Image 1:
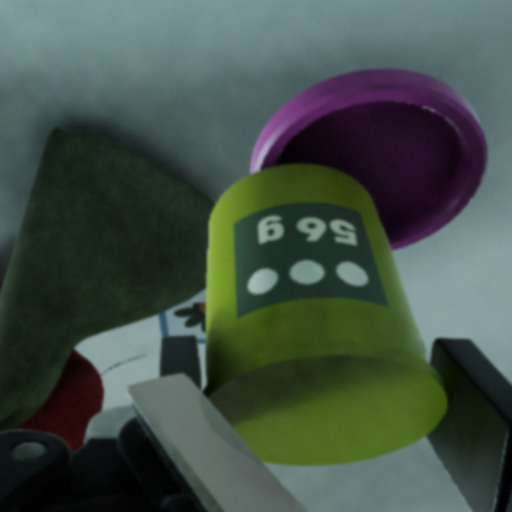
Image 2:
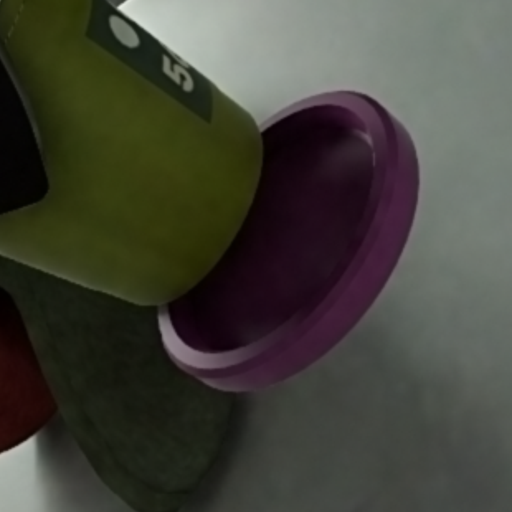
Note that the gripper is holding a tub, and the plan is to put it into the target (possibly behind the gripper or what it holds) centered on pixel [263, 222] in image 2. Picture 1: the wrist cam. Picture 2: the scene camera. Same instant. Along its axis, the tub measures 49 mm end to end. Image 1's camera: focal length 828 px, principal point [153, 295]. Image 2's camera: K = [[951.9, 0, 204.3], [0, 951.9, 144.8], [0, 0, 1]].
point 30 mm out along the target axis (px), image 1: [388, 288]
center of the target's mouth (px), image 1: [368, 181]
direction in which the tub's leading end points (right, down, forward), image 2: [0.77, 0.48, 0.43]
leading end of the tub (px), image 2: [192, 206]
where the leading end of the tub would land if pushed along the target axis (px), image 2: [202, 214]
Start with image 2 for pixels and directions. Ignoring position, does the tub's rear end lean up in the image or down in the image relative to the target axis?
down
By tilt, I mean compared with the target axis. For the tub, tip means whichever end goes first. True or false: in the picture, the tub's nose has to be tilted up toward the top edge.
False
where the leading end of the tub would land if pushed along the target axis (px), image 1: [290, 211]
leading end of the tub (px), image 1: [290, 218]
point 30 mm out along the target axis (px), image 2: [113, 113]
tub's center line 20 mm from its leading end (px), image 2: [95, 150]
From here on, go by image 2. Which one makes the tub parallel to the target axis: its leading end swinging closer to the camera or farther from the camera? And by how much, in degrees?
0 deg
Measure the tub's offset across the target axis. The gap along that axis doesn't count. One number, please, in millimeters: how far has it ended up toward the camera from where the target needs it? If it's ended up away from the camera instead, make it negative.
-17.9 mm
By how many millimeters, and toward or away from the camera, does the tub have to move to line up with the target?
17.9 mm toward the camera.
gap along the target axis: 2.4 mm
